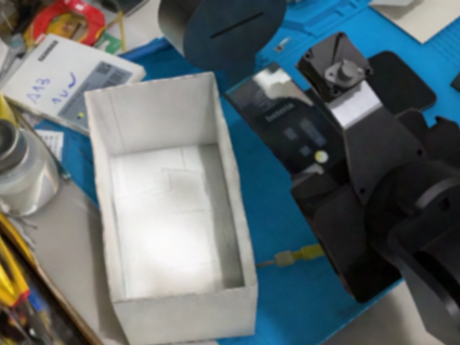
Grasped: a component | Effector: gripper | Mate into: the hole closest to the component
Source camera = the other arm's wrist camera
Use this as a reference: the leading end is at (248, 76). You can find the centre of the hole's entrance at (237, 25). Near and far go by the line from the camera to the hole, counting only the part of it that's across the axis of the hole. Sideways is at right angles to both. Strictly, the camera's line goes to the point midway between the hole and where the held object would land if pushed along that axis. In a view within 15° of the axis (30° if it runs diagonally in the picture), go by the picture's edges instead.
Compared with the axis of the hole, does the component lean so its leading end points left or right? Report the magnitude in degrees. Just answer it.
0 degrees
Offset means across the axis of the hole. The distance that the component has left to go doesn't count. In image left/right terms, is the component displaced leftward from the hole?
Yes
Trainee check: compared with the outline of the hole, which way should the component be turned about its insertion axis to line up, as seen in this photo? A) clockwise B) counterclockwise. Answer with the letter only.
A
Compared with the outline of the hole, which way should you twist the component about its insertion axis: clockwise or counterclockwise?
Twist it clockwise.
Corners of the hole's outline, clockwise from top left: (209, 36), (263, 11), (263, 14), (210, 39)
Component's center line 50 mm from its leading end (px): (291, 124)
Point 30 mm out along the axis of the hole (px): (261, 49)
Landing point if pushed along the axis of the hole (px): (210, 38)
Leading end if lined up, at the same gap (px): (274, 63)
